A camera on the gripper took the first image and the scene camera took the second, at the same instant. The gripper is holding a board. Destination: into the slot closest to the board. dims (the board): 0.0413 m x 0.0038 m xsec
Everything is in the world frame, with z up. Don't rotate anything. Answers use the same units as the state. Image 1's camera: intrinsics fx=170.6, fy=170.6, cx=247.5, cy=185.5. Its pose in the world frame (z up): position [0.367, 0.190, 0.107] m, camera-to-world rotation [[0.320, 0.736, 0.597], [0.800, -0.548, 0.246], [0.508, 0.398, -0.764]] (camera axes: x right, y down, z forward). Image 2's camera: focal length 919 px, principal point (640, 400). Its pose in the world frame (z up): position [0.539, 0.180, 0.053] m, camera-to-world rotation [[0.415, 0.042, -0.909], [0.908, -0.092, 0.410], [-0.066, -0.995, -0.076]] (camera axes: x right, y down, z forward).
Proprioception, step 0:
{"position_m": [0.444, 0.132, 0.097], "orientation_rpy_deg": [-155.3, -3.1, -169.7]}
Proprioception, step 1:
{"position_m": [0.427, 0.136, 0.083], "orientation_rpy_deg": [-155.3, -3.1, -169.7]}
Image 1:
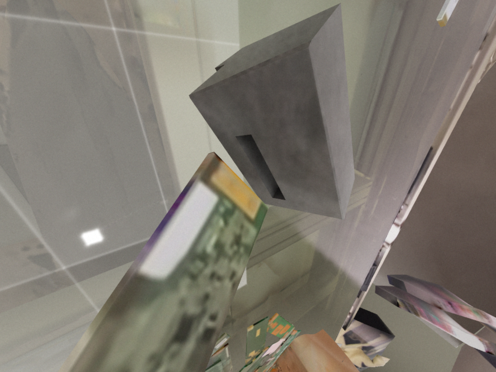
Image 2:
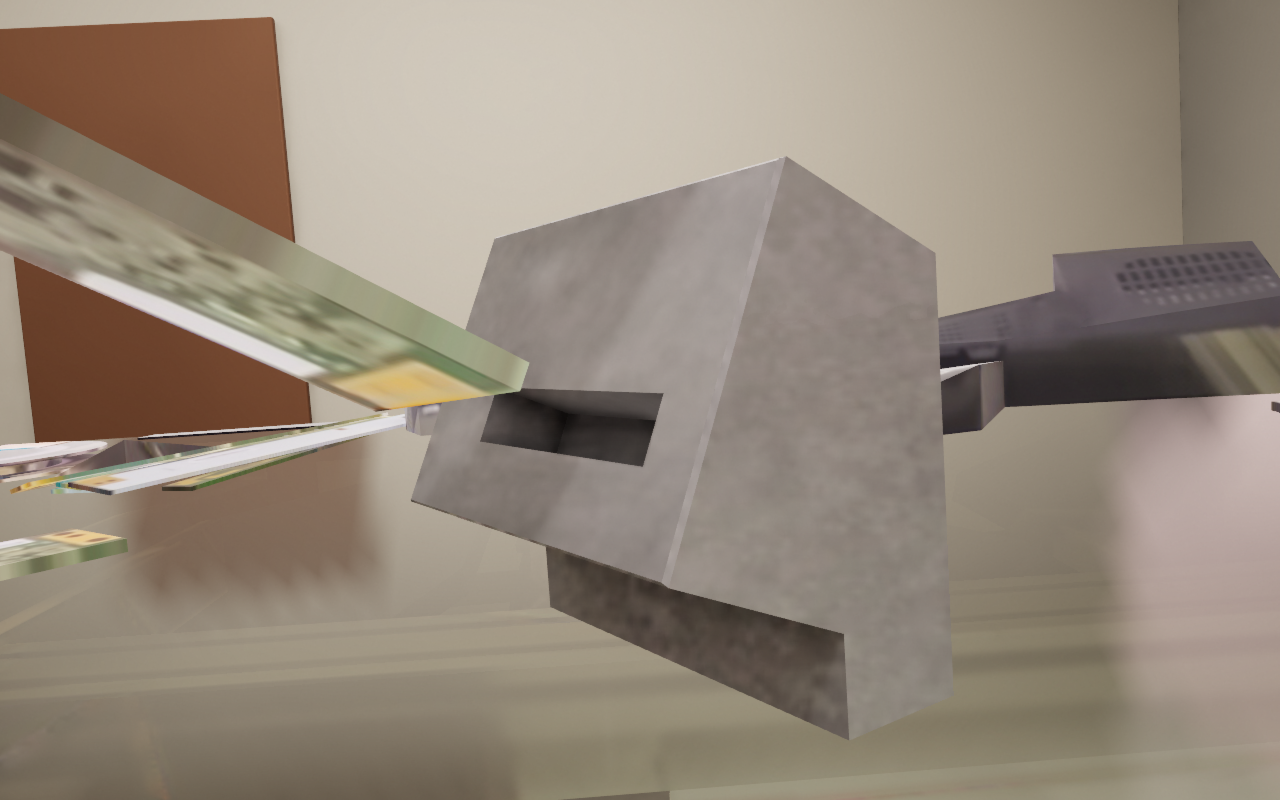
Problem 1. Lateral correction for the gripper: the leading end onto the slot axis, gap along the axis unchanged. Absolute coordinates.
[0.435, 0.137, 0.083]
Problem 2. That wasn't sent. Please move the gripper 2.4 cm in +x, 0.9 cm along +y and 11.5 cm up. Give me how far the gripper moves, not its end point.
[0.024, 0.009, 0.115]
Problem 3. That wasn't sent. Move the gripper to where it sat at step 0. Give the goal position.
[0.444, 0.132, 0.097]
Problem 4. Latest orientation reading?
[-155.3, -3.1, -169.7]
